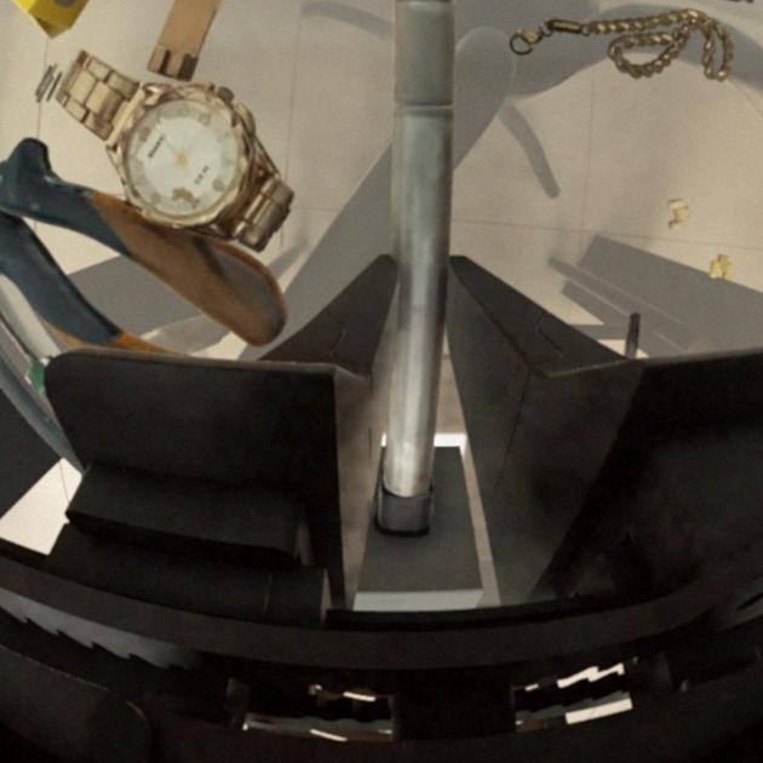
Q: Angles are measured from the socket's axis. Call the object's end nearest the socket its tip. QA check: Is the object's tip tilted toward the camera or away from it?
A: The tip is tilted 10° toward the camera.
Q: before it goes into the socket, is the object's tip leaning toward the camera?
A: yes
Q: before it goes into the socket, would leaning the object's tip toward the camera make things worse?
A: yes
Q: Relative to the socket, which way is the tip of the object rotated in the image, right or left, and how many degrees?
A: Right, 3 degrees
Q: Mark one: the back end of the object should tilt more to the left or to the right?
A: right
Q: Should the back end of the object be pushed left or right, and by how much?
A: Right, 3°
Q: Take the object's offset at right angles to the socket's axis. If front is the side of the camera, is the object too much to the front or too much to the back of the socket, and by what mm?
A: Too much to the front, 2 mm.
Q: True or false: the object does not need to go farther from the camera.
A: False
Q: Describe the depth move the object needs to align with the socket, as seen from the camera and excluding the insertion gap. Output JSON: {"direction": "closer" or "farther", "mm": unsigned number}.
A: {"direction": "farther", "mm": 2}
